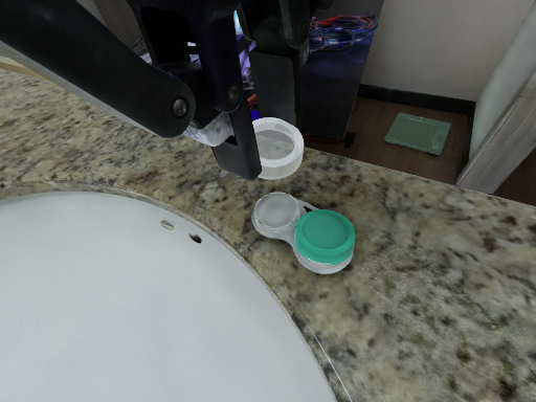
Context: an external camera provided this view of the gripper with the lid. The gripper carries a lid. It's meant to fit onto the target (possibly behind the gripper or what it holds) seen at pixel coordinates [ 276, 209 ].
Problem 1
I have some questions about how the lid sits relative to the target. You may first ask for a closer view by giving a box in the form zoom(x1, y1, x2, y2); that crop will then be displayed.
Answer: zoom(220, 140, 370, 290)
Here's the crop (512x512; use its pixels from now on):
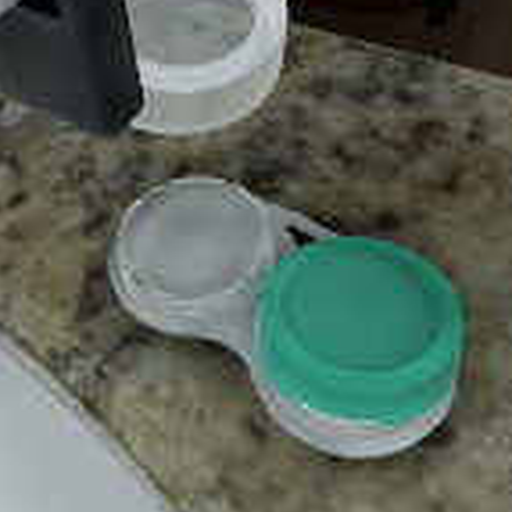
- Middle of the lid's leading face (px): (172,42)
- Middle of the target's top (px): (193,235)
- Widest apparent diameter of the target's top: 157 px
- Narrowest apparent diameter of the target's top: 125 px
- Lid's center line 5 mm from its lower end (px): (175,19)
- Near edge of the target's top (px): (202,302)
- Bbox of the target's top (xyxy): [116, 175, 273, 302]
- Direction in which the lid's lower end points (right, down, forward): [-0.06, 0.47, 0.88]
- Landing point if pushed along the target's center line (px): (192,203)
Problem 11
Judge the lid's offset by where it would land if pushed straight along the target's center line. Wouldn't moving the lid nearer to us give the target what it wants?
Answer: Yes
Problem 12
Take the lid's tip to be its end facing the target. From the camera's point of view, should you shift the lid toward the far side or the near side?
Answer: The near side
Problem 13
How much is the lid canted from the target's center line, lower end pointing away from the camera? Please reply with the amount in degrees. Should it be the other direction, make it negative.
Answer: 12
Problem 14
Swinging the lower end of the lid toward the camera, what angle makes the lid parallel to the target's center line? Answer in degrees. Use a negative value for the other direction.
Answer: 12
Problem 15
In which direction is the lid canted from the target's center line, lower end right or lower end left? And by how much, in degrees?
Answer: Left, 8°
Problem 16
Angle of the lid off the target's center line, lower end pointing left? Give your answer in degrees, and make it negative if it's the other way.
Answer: 8
